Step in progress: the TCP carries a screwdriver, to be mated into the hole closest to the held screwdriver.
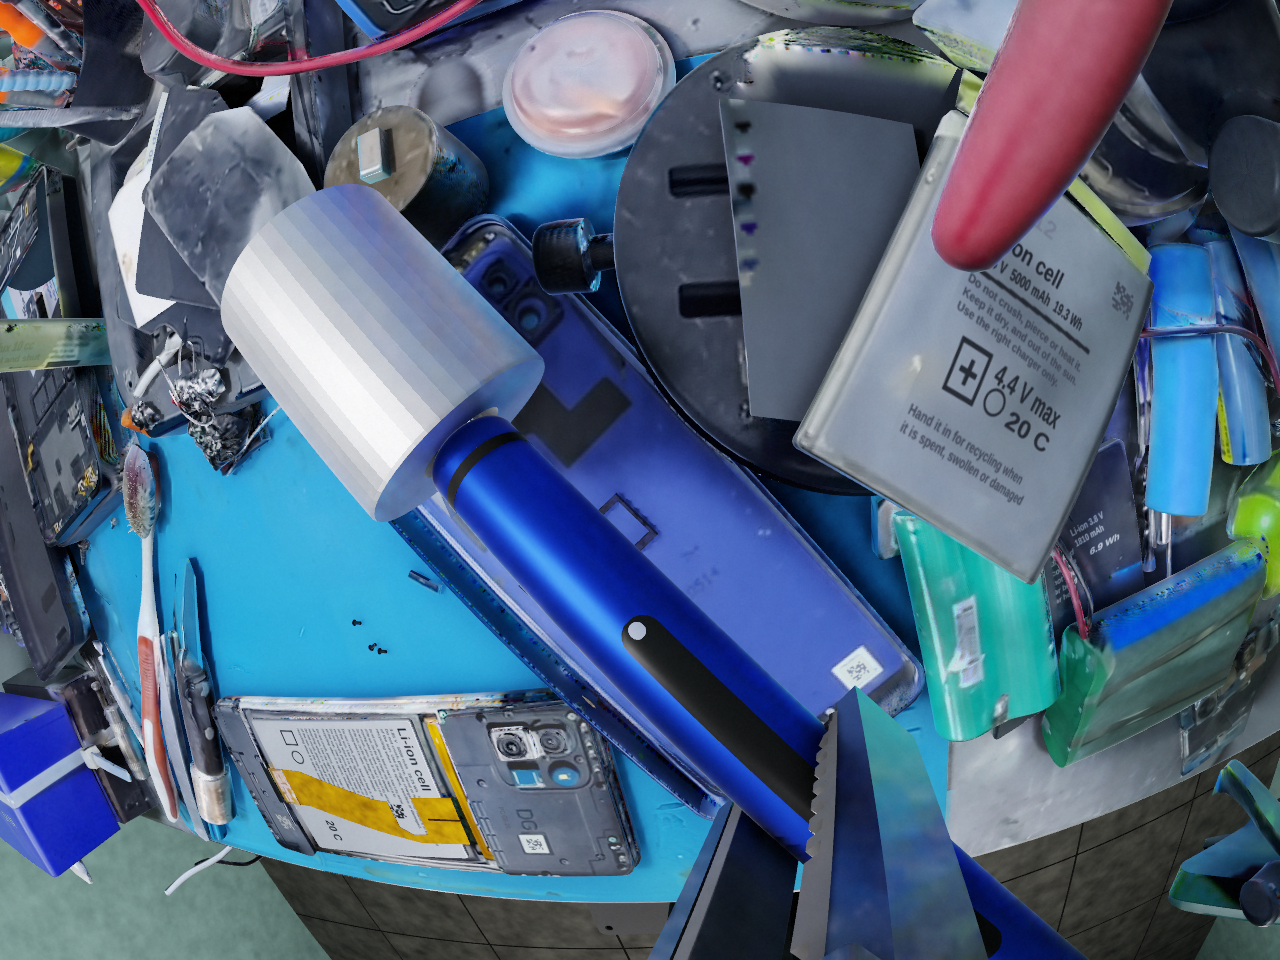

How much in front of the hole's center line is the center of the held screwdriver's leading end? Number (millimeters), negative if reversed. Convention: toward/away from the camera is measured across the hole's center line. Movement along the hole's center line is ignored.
3.0

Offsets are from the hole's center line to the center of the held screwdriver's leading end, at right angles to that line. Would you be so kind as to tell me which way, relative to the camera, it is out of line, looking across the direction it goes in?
Toward the camera

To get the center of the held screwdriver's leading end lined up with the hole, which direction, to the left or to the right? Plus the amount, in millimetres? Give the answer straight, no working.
0.0 mm

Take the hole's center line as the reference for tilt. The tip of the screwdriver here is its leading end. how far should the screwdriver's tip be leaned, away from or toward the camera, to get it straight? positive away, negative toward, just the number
-20.3°

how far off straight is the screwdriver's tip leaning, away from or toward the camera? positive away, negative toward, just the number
+20.3°

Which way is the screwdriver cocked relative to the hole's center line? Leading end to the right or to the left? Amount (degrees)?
0.5° right

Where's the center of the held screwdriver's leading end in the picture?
(467, 449)

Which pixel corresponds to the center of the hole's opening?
(461, 443)

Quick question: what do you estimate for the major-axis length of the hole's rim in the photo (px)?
100

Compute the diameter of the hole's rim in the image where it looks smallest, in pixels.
22

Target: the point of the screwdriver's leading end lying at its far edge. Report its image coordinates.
(483, 467)

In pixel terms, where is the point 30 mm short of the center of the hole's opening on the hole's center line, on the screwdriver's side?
(583, 570)

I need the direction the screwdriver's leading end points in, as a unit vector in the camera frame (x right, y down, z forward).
[-0.70, -0.64, 0.32]

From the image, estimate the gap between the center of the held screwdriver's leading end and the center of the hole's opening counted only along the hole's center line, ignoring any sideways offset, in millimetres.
2.2

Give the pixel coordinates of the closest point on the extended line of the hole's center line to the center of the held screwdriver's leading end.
(470, 452)

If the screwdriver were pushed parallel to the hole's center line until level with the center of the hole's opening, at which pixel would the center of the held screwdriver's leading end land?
(458, 440)
